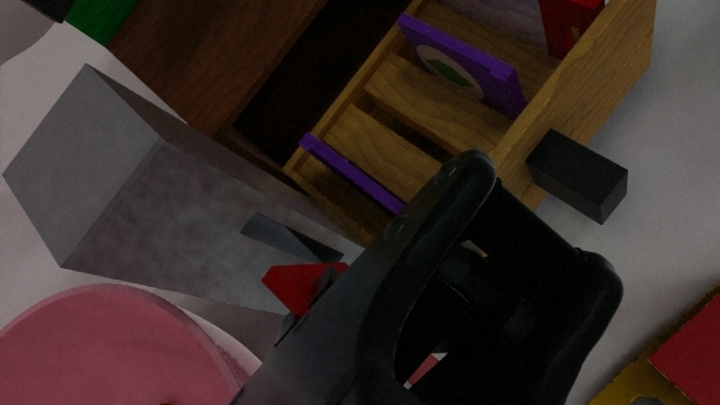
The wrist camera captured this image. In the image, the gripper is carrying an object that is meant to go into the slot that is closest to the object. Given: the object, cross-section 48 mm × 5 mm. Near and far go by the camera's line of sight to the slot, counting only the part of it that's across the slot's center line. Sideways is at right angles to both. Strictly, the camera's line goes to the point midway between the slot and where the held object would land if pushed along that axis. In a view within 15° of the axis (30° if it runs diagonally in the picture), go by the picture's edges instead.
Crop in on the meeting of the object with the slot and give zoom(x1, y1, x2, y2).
zoom(140, 75, 470, 405)
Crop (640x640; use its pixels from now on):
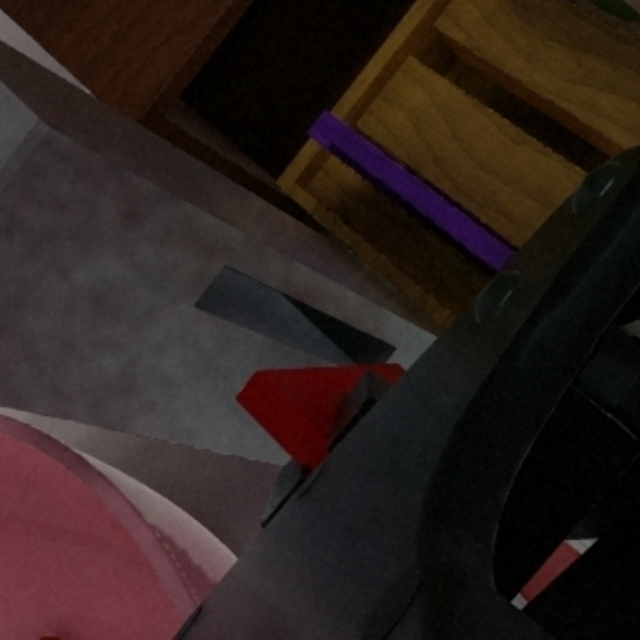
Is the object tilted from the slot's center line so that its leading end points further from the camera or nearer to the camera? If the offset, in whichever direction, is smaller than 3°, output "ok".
nearer
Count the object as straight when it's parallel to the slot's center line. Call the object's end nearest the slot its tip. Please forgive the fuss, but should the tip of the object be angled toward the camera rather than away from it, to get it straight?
No
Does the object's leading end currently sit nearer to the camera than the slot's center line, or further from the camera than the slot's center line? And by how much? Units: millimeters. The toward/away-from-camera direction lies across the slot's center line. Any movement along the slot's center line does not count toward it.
further, 2.7 mm
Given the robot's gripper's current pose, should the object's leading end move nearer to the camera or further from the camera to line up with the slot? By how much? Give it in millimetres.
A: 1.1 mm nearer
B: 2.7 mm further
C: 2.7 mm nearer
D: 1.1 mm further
C
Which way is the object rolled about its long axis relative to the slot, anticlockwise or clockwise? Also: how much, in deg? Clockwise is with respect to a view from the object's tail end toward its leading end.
anticlockwise, 6.5°
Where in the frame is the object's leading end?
(327,377)
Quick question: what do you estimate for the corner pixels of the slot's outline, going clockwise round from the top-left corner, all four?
(224,264), (397,347), (372,379), (192,306)
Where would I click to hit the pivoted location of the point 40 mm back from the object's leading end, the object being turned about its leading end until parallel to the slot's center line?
(520,565)
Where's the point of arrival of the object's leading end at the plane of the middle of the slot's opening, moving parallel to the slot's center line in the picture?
(301,352)
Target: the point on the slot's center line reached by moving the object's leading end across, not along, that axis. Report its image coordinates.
(335,355)
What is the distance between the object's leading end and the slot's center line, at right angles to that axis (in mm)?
4.2 mm
